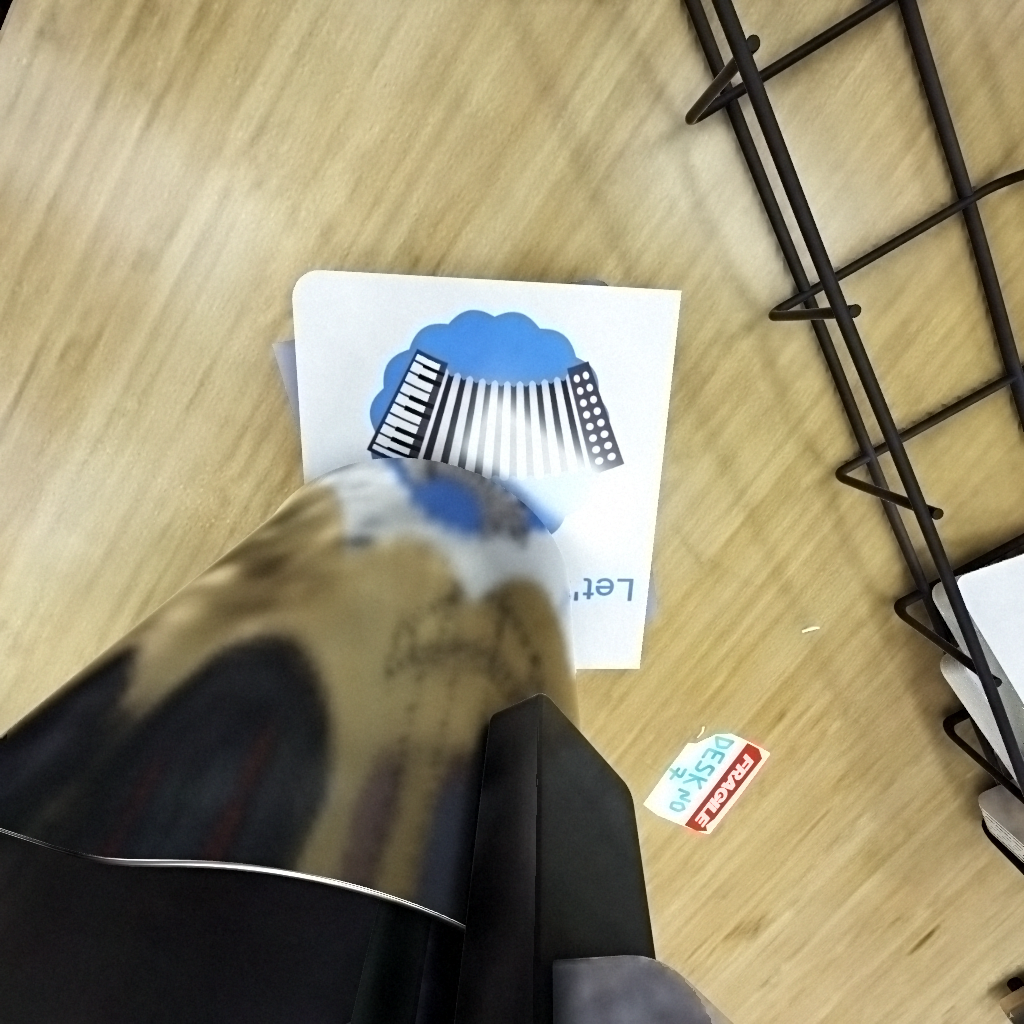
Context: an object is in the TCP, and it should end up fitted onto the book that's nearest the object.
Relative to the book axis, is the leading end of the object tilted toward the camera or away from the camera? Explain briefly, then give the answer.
Leading end at (413, 604)
50 mm back along its center line: (351, 781)
If it were straight, that would be at (382, 743)
The difference has a component of 44.2 px away from the camera
At about 5.34 px/mm, that's 44.2 / 5.34 = 8.3 mm
Its rear end leans asin(8.3 / 50) = 10° that way, so its leading end points toward the camera
Answer: Toward

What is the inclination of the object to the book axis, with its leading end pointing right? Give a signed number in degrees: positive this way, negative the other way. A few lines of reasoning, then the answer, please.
Leading end at (413, 604)
50 mm back along its center line: (351, 781)
If it were straight, that would be at (382, 743)
The difference has a component of 29.2 px left
At about 6.46 px/mm, that's 29.2 / 6.46 = 4.5 mm
Its rear end leans asin(4.5 / 50) = 5° that way, so its leading end points right
Answer: 5

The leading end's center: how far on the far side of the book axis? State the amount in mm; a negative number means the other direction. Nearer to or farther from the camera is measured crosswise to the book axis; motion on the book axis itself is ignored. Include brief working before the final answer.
Leading end at (413, 604), book at (486, 493)
Gap along the axis ≈ 11.4 mm
Pushed straight on, it lands at (417, 585)
Its miss has a component of 98.8 px away from the camera
Scale that way ≈ 3.71 px/mm
Offset = 98.8 / 3.71 = 26.6 mm
Answer: 26.6

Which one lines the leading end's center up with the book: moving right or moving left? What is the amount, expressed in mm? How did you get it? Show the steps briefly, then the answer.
Leading end at (413, 604), book at (486, 493)
Gap along the axis ≈ 11.4 mm
Pushed straight on, it lands at (417, 585)
Its miss has a component of 58.6 px left
Scale that way ≈ 3.94 px/mm
Offset = 58.6 / 3.94 = 14.9 mm
Answer: Right, 14.9 mm

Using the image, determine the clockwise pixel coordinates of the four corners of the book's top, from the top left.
(288, 267), (684, 287), (641, 670), (314, 671)

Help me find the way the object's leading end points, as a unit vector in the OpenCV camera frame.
[0.04, -0.42, 0.91]

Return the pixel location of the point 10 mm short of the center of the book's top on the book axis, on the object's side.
(487, 503)
